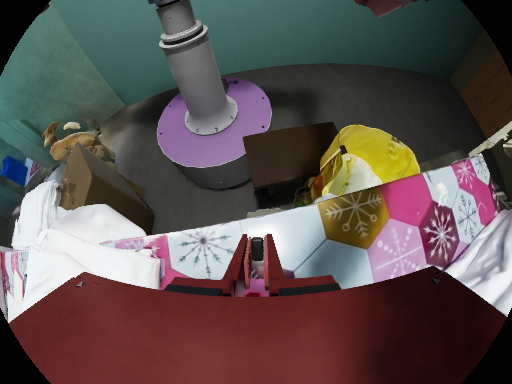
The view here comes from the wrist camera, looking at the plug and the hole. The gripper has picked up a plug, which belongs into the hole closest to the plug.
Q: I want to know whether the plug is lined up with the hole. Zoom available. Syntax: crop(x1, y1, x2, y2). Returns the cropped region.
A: crop(200, 210, 310, 320)
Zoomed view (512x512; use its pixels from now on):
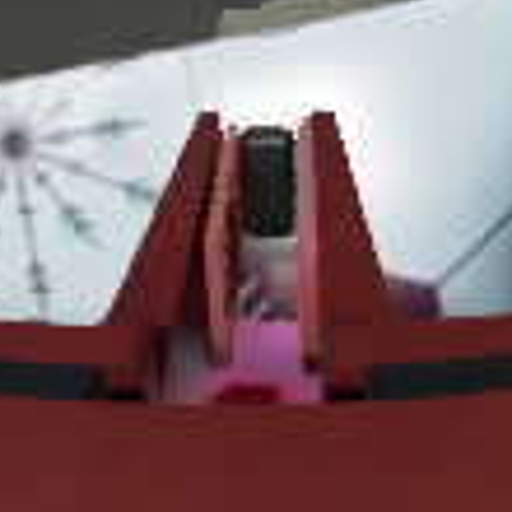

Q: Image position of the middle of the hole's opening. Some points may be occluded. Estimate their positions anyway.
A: x=251, y=400

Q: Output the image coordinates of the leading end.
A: x=270, y=235

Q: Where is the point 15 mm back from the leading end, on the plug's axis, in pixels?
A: x=267, y=154

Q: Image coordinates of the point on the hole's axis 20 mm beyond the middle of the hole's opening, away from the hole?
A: x=246, y=313

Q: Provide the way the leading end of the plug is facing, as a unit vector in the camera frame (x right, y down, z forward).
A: [0.04, 0.99, 0.11]

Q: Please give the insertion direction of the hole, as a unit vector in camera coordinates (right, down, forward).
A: [0.04, 0.99, 0.10]

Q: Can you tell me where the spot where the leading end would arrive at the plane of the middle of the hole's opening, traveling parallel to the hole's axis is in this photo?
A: x=277, y=409

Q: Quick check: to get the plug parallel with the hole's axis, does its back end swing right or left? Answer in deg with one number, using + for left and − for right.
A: 0.0

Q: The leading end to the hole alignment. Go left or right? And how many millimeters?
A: Left, 4.9 mm

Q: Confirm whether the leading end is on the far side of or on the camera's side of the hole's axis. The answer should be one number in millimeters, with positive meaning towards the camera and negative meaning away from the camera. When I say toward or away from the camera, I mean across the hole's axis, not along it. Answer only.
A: 3.5

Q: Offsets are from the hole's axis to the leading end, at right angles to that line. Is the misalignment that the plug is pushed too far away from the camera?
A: No

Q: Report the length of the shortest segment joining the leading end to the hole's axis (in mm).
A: 6.0 mm
